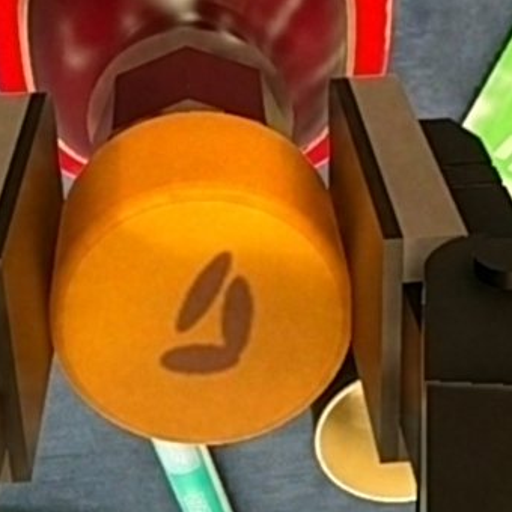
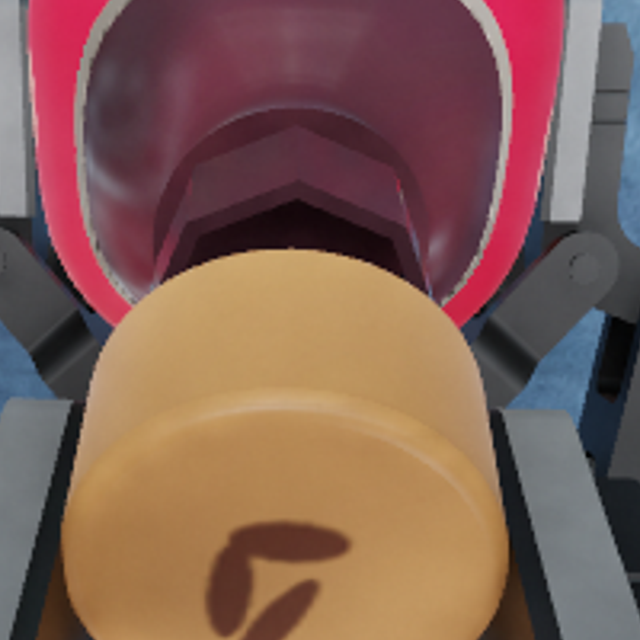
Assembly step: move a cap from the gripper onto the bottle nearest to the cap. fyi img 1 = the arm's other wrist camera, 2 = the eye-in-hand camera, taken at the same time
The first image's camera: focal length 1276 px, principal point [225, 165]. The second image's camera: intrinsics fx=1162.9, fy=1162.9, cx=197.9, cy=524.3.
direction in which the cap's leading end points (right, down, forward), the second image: [0.07, -0.67, 0.74]
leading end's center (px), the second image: [283, 423]
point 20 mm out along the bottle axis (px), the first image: [195, 294]
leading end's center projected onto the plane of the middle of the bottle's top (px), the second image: [283, 347]
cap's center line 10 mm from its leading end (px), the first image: [200, 284]
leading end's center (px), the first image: [198, 238]
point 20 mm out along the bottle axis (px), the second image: [292, 451]
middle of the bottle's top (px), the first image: [192, 192]
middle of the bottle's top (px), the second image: [290, 325]

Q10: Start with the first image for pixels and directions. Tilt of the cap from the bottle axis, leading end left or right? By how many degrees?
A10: 0°

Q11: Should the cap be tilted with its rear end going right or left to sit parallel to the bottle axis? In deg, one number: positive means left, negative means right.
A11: 0
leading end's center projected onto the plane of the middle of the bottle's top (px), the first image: [196, 177]

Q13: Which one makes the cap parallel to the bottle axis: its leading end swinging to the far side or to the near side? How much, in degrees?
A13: 6° to the near side

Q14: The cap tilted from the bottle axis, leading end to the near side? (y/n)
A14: no

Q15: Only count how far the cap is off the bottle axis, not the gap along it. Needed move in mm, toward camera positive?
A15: -2.1 mm
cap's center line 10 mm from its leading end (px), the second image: [282, 507]

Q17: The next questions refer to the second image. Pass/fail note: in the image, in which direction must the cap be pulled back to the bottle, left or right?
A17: Right

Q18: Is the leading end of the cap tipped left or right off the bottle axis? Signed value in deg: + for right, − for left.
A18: 1
